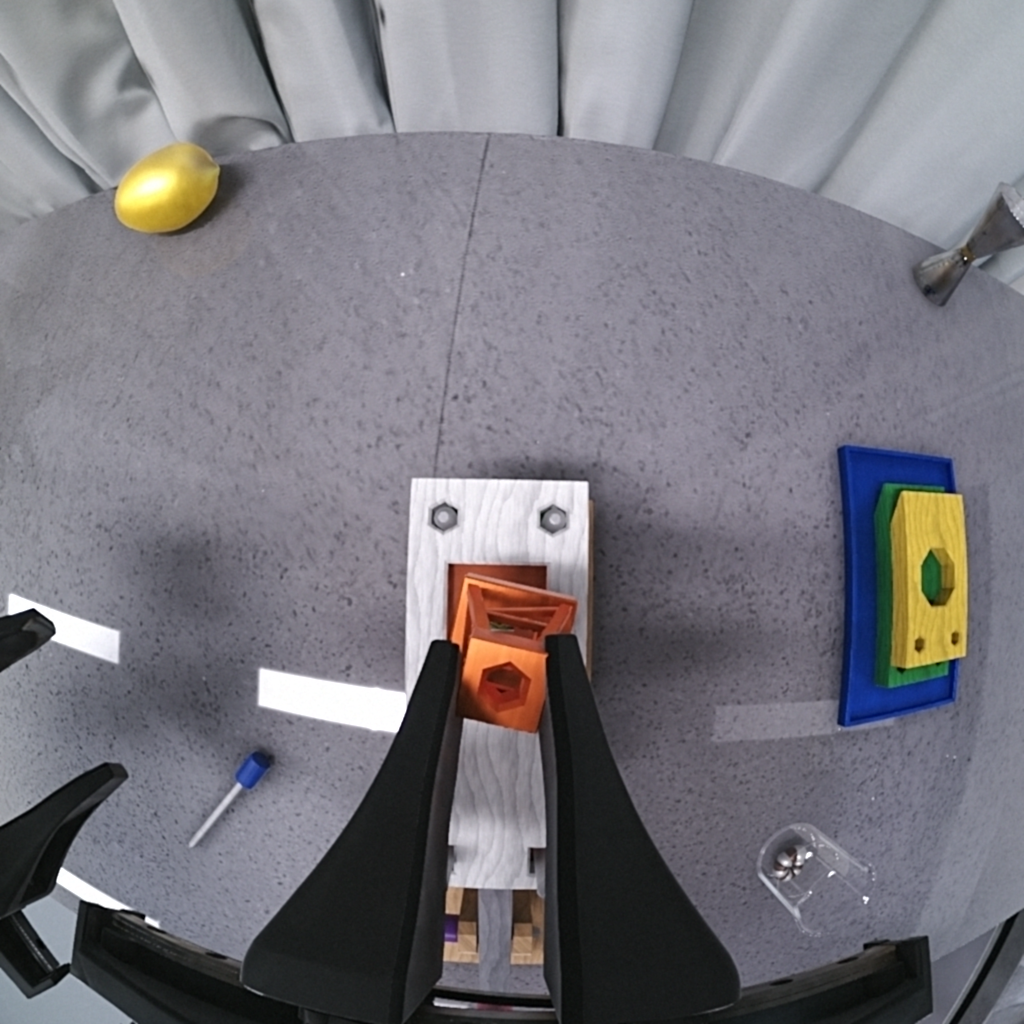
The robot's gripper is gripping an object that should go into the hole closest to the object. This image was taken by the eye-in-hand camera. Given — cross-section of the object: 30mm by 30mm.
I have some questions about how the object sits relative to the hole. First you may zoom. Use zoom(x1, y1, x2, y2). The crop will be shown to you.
zoom(370, 520, 650, 800)
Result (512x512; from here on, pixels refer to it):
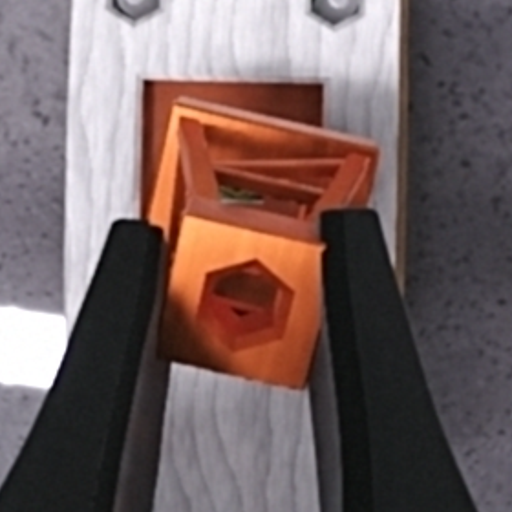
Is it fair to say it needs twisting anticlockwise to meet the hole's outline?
Yes
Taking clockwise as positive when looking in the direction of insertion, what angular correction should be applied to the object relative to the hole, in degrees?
-12°
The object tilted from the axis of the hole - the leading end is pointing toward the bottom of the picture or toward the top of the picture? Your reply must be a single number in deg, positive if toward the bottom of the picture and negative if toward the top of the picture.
-8
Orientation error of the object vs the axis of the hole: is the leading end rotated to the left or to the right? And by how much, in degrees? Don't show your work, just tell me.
right, 1 degree
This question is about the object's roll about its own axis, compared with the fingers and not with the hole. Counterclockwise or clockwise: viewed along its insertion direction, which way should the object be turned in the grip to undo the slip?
It should be turned counterclockwise in the grip.
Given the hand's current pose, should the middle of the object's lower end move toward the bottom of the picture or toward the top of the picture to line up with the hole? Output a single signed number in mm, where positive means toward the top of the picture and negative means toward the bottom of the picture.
5.2
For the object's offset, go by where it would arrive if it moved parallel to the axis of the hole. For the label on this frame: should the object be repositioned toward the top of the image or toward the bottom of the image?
Top
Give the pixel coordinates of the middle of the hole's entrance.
(230, 172)
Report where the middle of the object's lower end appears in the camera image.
(254, 214)
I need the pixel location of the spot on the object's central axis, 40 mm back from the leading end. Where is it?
(245, 303)
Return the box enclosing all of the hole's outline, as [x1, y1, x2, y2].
[134, 75, 328, 268]
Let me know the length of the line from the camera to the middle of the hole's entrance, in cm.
15.4 cm
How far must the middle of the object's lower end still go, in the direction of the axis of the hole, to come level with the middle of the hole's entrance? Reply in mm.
Hard to tell from nearly end-on: about 14 to 30 mm. A side view would settle it.
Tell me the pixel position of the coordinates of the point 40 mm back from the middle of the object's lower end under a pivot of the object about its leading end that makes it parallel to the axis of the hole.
(253, 254)
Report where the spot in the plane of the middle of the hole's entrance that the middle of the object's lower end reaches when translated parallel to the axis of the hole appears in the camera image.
(254, 203)
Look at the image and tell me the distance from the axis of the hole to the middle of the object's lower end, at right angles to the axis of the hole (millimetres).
6.6 mm
